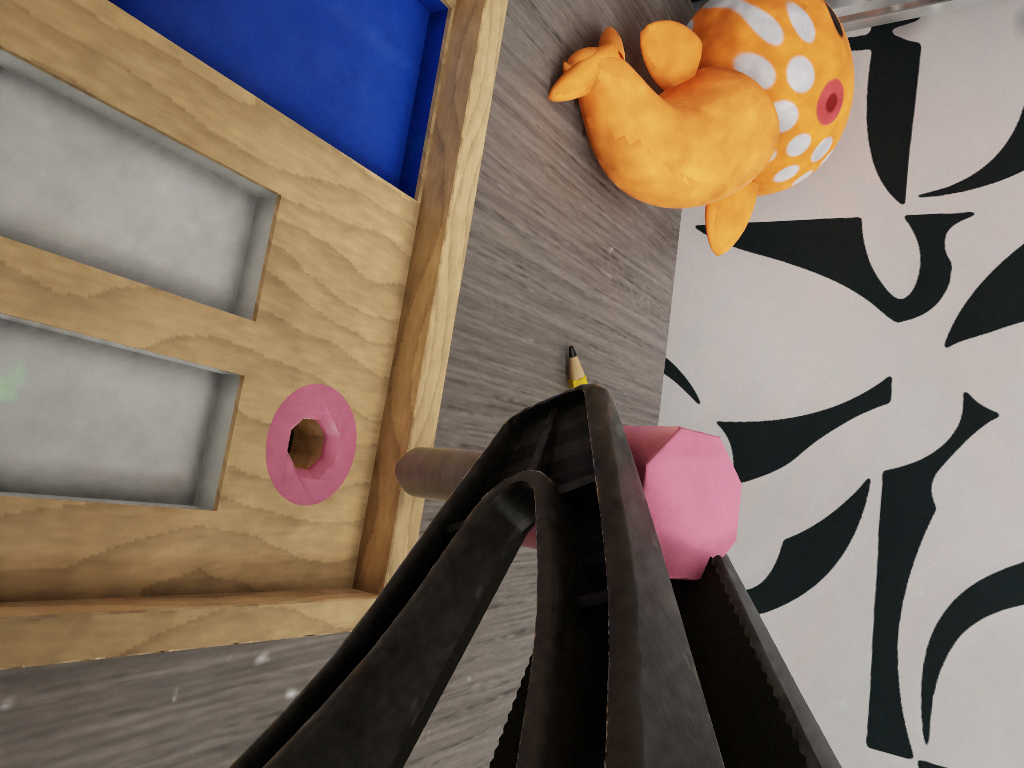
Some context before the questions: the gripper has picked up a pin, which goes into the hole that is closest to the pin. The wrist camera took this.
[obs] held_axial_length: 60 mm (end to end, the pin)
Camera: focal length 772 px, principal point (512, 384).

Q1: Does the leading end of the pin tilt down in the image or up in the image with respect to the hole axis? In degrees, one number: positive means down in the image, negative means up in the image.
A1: 1.1
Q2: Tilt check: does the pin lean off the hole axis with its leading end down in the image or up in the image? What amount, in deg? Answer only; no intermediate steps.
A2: Down, 1.1°
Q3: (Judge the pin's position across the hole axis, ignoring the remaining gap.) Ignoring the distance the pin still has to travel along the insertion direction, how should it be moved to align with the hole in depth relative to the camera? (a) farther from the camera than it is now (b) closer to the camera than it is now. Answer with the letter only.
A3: a
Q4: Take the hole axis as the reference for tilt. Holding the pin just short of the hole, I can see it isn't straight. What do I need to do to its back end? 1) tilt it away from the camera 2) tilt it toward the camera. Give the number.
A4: 1
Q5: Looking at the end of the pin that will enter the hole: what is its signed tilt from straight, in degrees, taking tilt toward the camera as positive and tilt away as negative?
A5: -22.8°
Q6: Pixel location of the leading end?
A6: (408, 470)
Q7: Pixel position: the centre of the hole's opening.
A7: (314, 444)
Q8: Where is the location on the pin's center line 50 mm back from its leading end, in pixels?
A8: (624, 496)
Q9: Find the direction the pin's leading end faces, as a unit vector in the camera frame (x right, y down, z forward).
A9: [-0.59, 0.03, 0.81]
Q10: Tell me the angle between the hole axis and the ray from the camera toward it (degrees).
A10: 44.7°
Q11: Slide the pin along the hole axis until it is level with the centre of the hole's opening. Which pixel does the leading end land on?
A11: (308, 455)
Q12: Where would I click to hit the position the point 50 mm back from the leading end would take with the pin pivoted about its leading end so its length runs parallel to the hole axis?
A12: (708, 515)
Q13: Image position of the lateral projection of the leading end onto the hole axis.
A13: (413, 458)
